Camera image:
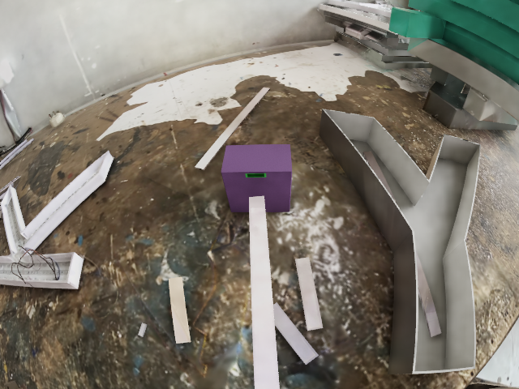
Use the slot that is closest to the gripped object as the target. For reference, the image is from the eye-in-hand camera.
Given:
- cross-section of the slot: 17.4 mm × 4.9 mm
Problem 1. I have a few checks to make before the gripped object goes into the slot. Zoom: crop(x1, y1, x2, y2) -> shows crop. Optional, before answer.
crop(220, 150, 320, 250)
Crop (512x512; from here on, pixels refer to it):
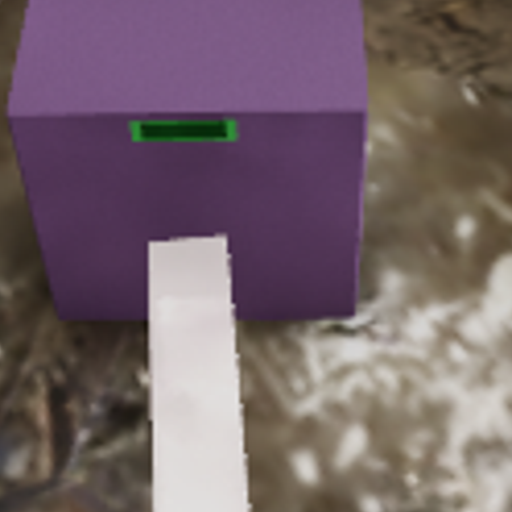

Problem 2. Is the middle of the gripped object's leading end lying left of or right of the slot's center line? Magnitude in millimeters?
2.2 mm right

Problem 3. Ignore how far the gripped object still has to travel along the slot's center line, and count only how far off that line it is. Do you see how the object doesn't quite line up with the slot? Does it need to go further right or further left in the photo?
It needs to go further left.

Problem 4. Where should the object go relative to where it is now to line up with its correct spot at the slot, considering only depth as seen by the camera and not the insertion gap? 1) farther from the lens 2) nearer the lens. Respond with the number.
2

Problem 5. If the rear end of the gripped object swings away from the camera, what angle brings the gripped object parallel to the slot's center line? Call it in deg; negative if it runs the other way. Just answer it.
9

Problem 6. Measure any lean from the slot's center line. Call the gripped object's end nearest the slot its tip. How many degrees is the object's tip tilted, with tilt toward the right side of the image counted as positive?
-4°

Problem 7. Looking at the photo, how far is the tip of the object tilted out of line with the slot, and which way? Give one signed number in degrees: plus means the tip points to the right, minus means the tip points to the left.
-4°
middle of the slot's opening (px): (183, 131)
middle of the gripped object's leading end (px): (187, 244)
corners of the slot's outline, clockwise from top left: (140, 123), (225, 122), (226, 138), (142, 139)
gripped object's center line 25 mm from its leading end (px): (192, 338)
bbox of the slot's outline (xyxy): [140, 122, 226, 139]
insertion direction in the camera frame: [0.04, -0.78, 0.63]
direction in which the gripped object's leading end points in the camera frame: [-0.04, -0.67, 0.74]
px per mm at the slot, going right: 4.9
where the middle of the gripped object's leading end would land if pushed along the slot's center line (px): (192, 160)
